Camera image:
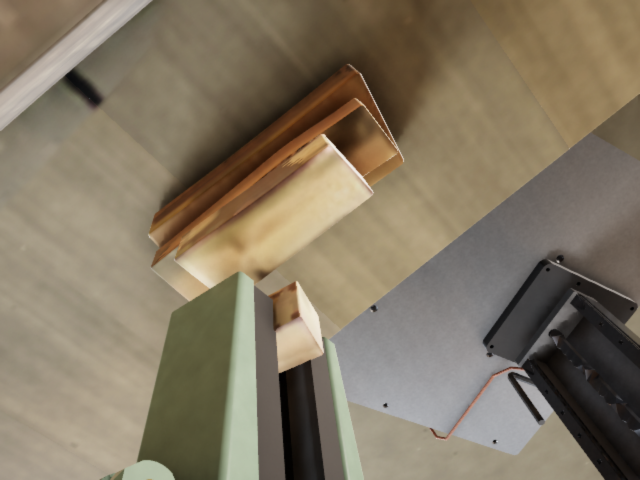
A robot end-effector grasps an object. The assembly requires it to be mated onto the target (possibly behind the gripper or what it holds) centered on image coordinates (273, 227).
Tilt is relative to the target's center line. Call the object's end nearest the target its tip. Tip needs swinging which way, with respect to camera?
Away from the camera.
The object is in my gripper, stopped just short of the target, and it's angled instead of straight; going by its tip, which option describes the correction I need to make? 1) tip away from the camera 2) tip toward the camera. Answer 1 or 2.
1
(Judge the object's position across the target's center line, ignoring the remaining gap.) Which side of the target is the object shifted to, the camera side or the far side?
The far side, 21.4 mm.
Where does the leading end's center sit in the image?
(274, 312)
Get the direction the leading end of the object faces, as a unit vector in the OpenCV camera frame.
[-0.12, -0.66, 0.74]
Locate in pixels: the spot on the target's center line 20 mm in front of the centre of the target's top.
(276, 265)
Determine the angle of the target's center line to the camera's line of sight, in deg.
23
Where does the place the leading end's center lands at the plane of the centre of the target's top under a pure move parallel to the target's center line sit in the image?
(274, 304)
